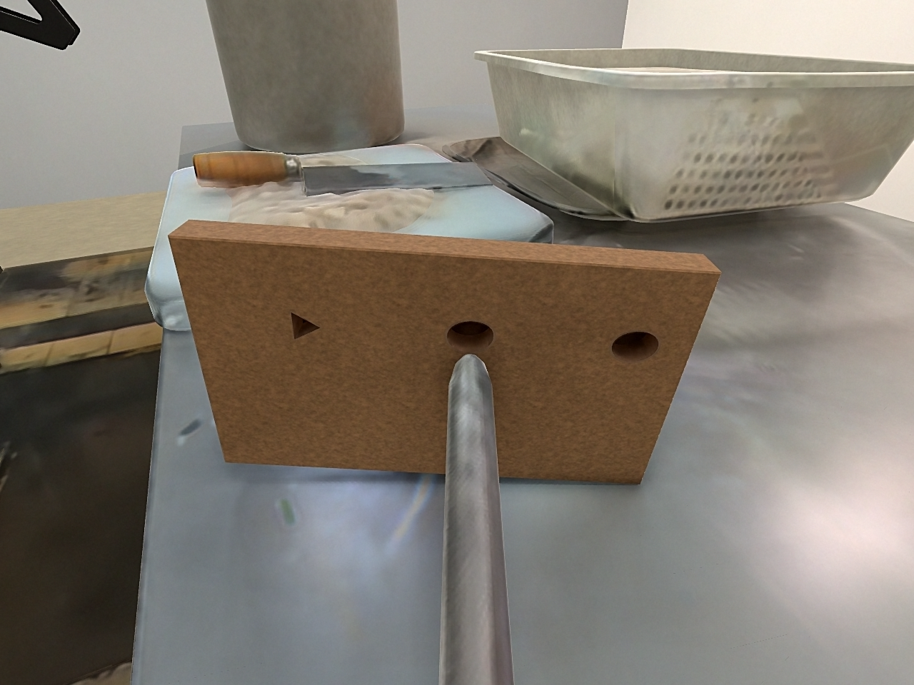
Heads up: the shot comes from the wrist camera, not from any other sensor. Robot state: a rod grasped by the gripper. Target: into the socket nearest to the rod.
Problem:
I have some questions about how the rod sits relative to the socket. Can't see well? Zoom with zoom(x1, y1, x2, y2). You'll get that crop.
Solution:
zoom(360, 310, 550, 500)
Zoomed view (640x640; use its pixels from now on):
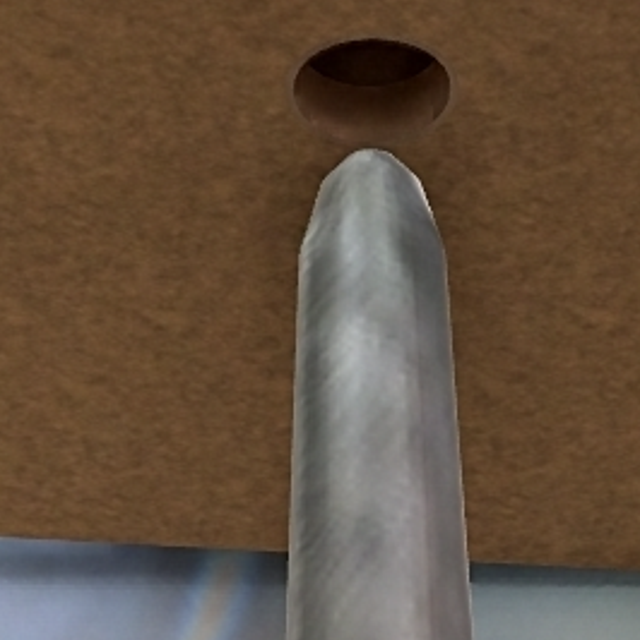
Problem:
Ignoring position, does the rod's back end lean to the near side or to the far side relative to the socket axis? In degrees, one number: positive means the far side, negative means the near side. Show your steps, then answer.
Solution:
If it were straight, the rod would be seen about 35° from end-on
It's seen about 42° from end-on
Its back end leans 42 - 35 = 7° to the far side, so its leading end points to the near side
Answer: +7
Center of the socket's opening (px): (371, 91)
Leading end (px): (370, 163)
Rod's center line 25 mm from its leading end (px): (375, 341)
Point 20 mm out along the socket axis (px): (374, 194)
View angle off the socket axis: 32°
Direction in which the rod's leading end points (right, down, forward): [0.00, -0.65, 0.76]
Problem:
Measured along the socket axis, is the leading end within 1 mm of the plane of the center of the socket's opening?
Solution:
No
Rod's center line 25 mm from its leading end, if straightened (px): (374, 314)
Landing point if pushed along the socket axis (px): (368, 95)
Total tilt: 8°
